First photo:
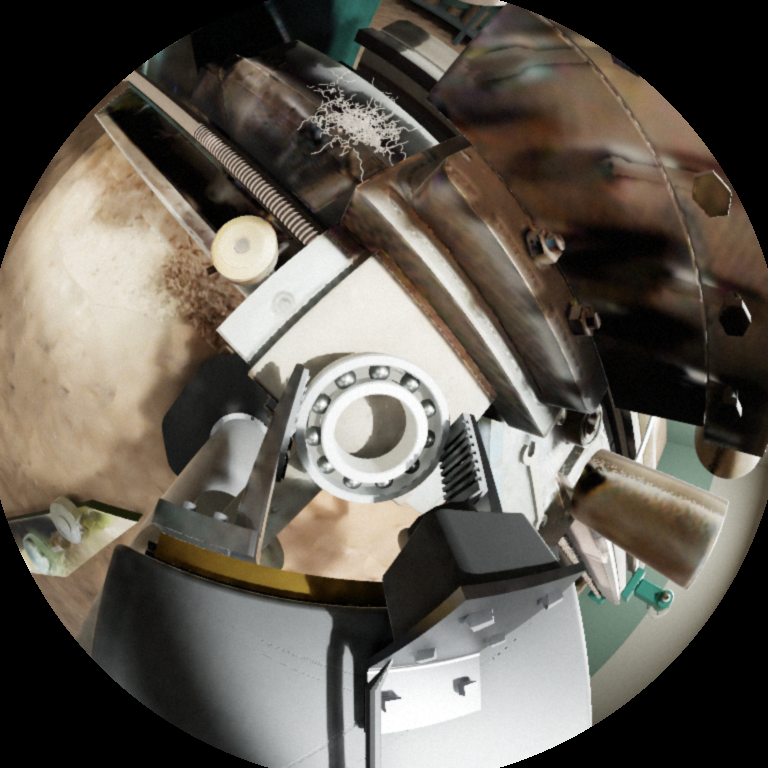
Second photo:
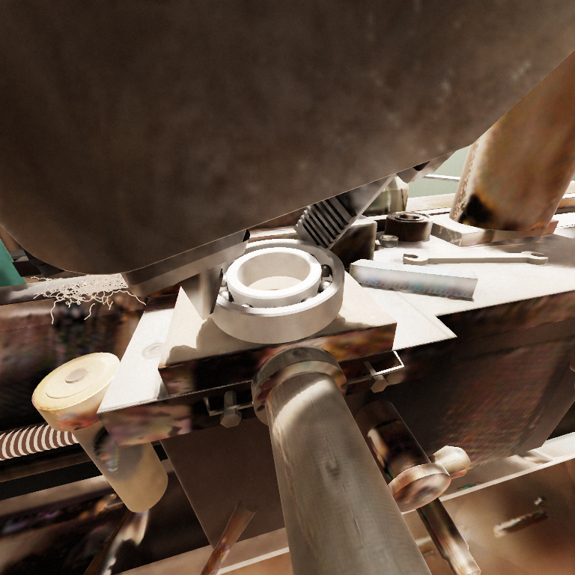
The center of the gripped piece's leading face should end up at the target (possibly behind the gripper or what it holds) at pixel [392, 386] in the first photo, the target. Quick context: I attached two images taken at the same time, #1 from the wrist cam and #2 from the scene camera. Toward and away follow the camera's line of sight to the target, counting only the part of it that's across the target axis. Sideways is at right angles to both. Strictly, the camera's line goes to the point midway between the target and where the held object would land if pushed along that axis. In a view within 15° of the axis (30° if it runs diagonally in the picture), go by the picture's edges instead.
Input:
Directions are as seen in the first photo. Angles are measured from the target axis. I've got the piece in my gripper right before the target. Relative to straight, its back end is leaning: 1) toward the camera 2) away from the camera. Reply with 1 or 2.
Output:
1
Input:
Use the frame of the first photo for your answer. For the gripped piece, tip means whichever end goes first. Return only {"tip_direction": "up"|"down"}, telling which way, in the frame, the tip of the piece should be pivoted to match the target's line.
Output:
{"tip_direction": "down"}
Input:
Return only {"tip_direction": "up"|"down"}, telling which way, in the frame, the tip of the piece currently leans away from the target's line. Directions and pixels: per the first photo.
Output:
{"tip_direction": "up"}
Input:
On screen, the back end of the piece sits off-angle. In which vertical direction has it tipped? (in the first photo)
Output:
Down
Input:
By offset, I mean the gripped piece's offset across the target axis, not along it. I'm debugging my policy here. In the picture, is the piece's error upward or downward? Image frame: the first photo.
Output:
Downward
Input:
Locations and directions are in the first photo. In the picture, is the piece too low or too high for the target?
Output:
It's too low in the picture.
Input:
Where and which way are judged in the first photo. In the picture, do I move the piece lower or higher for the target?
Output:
Move it higher in the picture.
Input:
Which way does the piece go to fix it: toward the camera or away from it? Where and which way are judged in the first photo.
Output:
Away from the camera, 5.1 mm.
